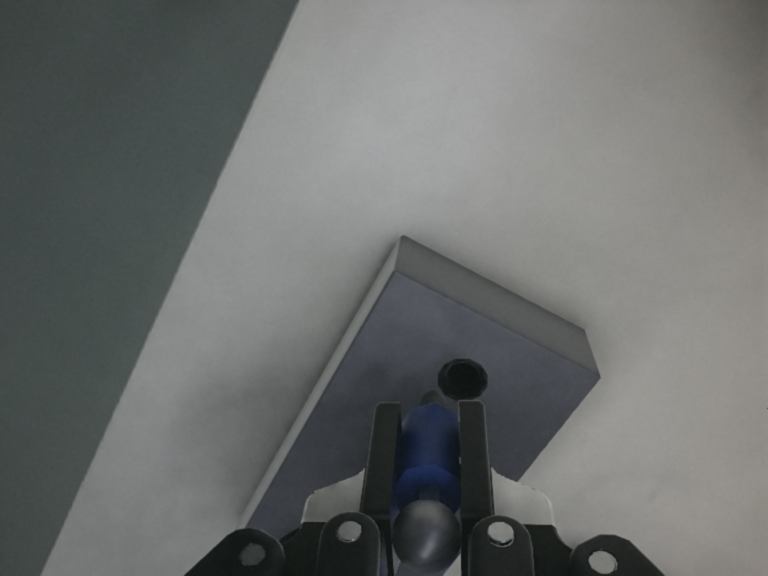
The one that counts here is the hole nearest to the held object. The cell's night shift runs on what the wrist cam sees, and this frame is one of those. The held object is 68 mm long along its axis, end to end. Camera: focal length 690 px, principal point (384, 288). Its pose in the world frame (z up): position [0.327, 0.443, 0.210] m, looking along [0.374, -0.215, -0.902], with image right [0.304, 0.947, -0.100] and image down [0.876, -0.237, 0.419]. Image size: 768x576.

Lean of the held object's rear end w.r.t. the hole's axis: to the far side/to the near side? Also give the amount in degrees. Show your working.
Leading end at (432, 397)
50 mm back along its center line: (428, 506)
If it were straight, that would be at (425, 519)
The difference has a component of 13.4 px to the near side
At about 3.37 px/mm, that's 13.4 / 3.37 = 4.0 mm
Its rear end leans asin(4.0 / 50) = 5° that way, so its leading end points to the far side
Answer: Near side, 5 degrees

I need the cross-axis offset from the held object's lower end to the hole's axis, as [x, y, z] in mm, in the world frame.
[1.0, 8.8, 0.0]

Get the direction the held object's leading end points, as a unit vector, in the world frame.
[0.07, -0.04, -1.00]

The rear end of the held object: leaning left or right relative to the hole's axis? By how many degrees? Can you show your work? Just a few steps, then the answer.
Leading end at (432, 397)
50 mm back along its center line: (428, 506)
If it were straight, that would be at (425, 519)
The difference has a component of 2.8 px right
At about 4.39 px/mm, that's 2.8 / 4.39 = 0.6 mm
Its rear end leans asin(0.6 / 50) = 1° that way, so its leading end points left
Answer: Right, 1 degree

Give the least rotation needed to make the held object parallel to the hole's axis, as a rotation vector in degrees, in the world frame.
[2, 4, 0]

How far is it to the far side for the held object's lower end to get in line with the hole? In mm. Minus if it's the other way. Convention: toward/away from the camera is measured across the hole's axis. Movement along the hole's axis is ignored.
-1.6

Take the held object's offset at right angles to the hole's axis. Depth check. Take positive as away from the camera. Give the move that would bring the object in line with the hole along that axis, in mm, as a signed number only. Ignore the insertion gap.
-1.6

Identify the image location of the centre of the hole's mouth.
(462, 380)

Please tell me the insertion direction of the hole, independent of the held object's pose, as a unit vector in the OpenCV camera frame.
[0.10, -0.42, 0.90]

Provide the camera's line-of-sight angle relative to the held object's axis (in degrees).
29 degrees

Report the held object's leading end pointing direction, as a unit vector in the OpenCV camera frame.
[0.09, -0.35, 0.93]

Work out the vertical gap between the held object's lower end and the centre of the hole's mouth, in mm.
7.6 mm

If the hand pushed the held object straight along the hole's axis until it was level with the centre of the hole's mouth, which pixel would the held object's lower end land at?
(433, 383)
